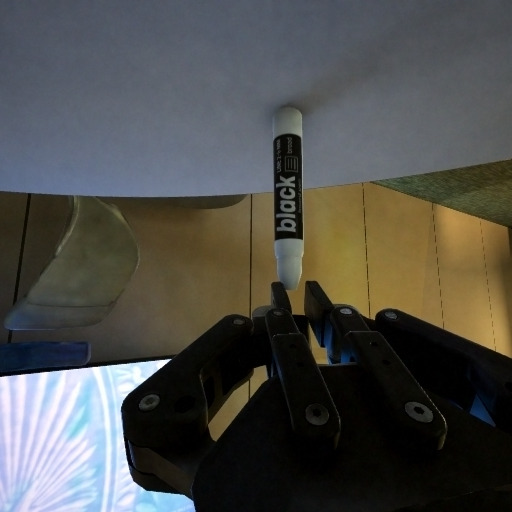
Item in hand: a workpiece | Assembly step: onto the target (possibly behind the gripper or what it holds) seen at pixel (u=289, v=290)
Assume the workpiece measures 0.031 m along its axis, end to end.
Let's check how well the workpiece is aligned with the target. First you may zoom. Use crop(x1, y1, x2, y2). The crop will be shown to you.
crop(250, 250, 350, 350)
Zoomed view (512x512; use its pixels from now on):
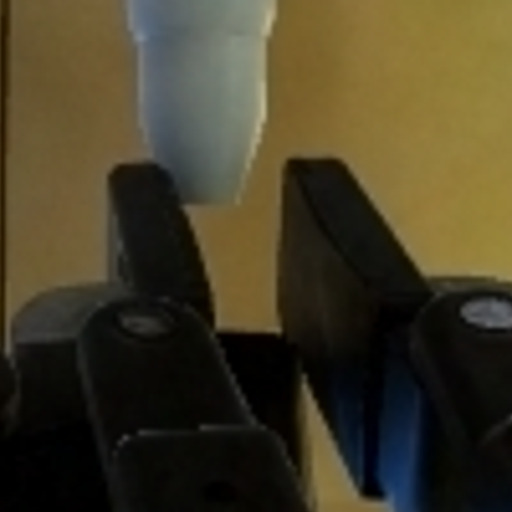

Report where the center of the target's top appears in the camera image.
[203, 205]

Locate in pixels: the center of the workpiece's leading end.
[231, 339]

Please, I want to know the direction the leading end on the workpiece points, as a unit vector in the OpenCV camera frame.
[-0.01, -1.00, 0.07]

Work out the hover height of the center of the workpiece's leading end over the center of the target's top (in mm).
15.1

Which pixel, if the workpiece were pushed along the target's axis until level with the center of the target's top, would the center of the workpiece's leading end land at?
[229, 206]

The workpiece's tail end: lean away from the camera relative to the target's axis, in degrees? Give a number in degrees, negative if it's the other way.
+5

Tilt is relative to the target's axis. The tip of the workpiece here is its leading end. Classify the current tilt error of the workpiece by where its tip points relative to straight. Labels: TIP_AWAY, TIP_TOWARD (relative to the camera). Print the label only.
TIP_TOWARD
